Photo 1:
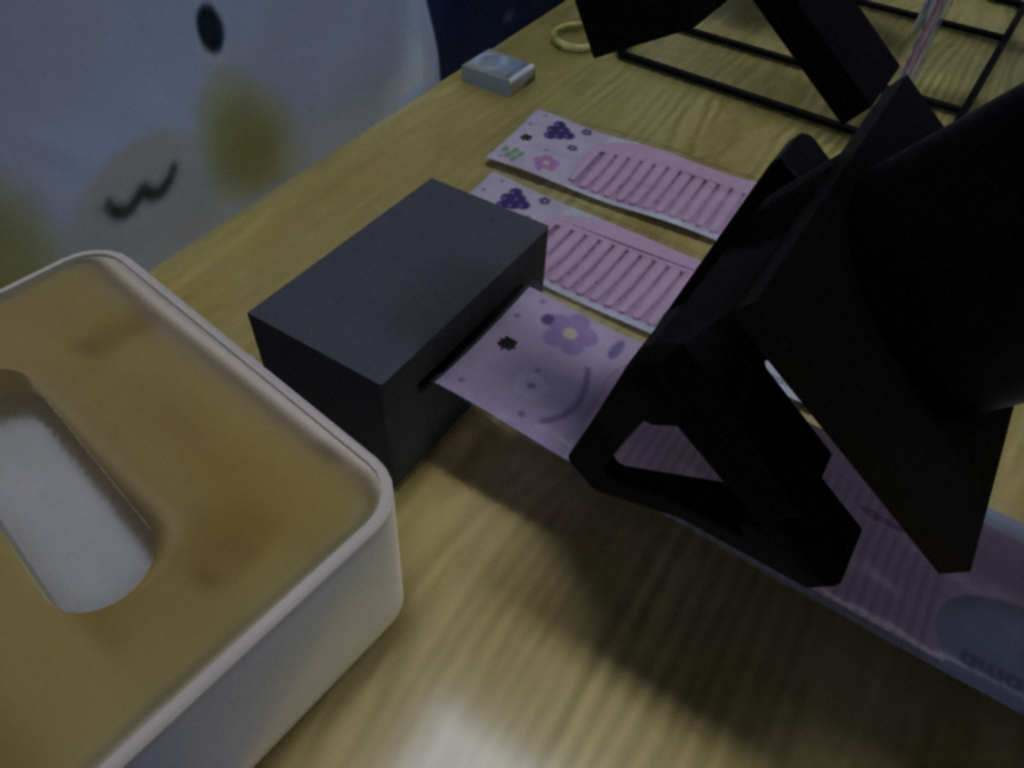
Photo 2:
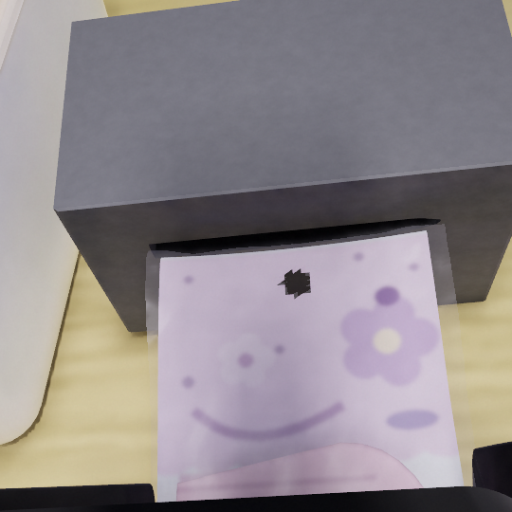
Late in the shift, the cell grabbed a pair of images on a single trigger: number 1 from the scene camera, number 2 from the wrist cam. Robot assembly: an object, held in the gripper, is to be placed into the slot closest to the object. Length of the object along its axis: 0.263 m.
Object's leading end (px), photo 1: (482, 328)
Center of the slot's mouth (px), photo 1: (473, 334)
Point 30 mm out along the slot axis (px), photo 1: (545, 369)
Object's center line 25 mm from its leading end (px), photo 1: (543, 358)
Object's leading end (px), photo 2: (293, 239)
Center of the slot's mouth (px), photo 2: (293, 237)
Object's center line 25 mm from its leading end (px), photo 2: (301, 342)
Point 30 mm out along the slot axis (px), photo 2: (301, 356)
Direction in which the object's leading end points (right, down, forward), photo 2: [-0.05, -0.93, 0.37]
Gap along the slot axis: 3.7 mm
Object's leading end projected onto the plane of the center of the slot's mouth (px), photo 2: (292, 224)
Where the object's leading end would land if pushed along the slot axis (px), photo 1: (474, 324)
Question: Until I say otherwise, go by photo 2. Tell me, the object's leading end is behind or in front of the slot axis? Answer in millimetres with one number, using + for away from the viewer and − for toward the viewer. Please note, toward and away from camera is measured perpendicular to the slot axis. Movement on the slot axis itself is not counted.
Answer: -4.8
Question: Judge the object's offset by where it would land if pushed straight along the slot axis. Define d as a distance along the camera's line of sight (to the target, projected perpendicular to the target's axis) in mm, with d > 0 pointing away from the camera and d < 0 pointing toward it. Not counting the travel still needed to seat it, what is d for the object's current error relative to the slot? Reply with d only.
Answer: -4.8
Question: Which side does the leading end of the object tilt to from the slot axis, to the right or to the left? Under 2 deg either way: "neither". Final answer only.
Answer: neither
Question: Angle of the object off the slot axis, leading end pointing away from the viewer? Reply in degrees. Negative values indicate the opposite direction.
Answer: -1
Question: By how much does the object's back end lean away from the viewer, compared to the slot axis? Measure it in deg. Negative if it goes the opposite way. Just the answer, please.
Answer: 1
